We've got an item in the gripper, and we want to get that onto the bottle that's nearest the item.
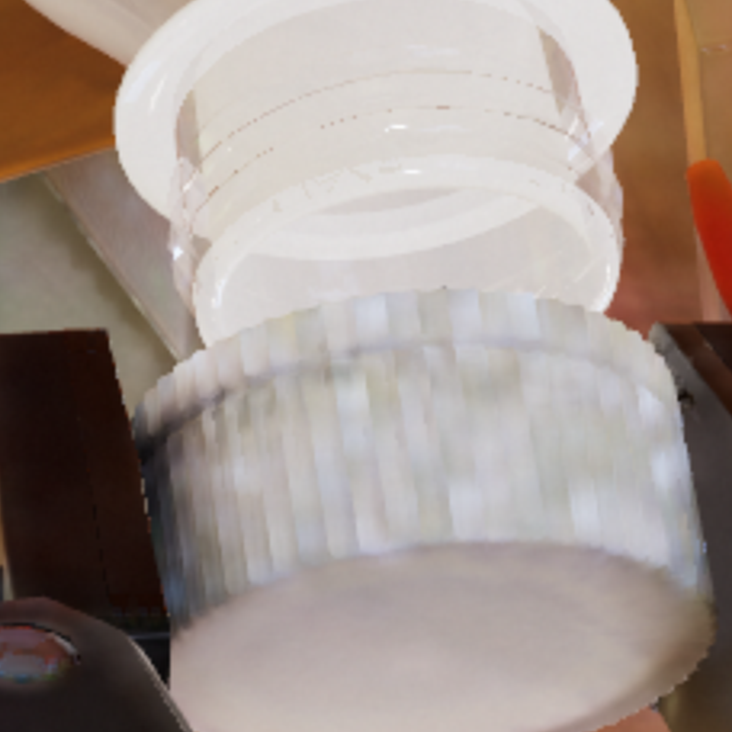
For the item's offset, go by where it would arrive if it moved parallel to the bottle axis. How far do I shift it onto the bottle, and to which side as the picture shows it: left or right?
2 mm to the right
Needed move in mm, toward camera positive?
-5 mm
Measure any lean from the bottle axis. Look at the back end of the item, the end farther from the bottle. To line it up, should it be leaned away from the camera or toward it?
Toward it
